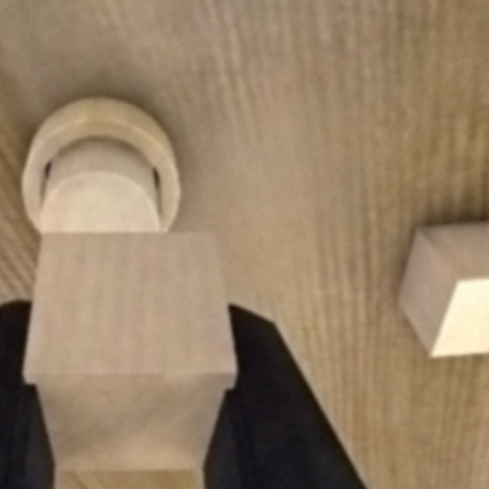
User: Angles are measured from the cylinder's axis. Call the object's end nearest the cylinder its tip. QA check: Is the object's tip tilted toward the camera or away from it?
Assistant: The tip is tilted 9° toward the camera.

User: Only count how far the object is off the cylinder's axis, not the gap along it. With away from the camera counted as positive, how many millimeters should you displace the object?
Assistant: 8.6 mm

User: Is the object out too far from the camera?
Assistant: No

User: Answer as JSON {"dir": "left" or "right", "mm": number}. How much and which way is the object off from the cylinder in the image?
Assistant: {"dir": "right", "mm": 6.7}

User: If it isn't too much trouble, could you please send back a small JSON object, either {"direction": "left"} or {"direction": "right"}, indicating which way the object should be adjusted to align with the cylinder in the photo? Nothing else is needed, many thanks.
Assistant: {"direction": "left"}
